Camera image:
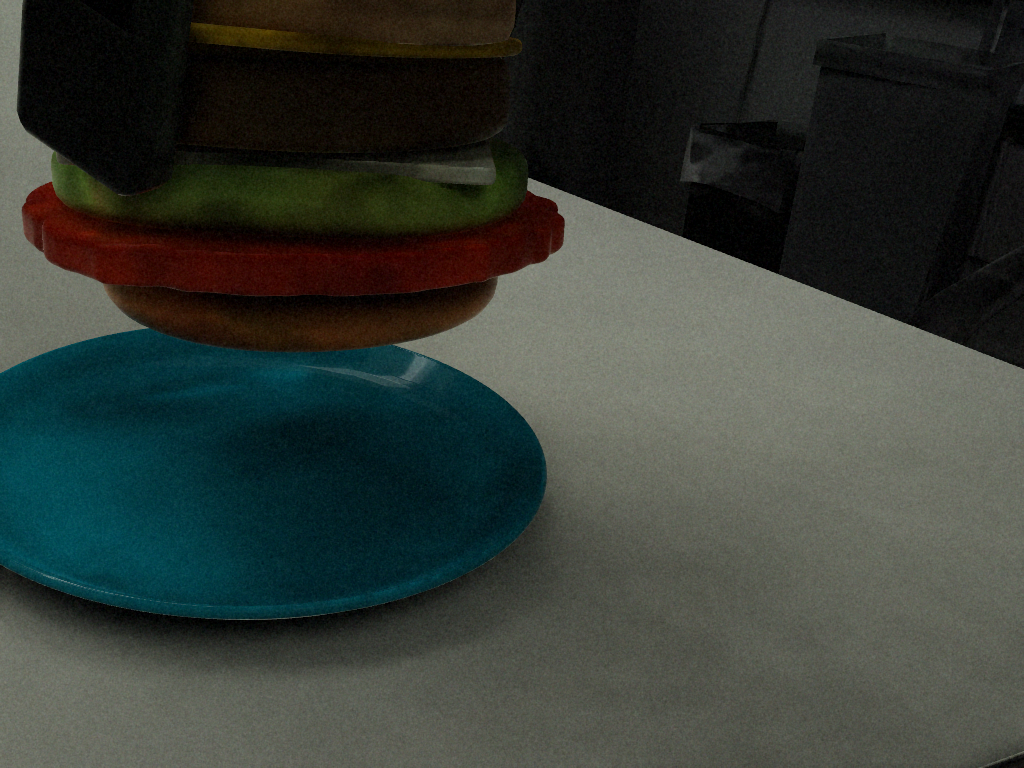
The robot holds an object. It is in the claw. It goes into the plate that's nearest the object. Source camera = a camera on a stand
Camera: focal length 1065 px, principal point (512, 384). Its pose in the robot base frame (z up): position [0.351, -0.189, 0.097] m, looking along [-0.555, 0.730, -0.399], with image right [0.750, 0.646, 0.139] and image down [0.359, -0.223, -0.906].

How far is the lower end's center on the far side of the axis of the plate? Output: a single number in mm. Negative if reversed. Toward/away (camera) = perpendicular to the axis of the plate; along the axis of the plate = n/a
0.5
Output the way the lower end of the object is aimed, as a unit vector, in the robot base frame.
[0.10, 0.01, -1.00]
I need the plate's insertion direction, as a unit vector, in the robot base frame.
[0.00, 0.00, -1.00]
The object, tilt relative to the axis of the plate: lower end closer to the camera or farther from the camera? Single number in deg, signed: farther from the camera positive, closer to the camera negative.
-4
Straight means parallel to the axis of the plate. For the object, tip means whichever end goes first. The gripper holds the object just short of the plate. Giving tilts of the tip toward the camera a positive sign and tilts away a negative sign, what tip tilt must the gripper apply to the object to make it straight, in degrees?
-4°
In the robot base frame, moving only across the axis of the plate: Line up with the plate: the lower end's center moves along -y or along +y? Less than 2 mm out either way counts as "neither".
-y
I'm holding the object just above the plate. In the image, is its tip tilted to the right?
Yes
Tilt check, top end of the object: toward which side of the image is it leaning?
Left
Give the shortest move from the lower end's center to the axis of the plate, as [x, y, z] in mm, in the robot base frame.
[-3.7, -5.4, 0.0]
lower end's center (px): (304, 296)
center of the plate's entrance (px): (256, 436)
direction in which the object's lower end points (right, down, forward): [-0.06, 0.93, 0.35]
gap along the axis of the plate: 26.2 mm
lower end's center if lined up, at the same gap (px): (263, 294)
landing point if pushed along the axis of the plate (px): (295, 436)
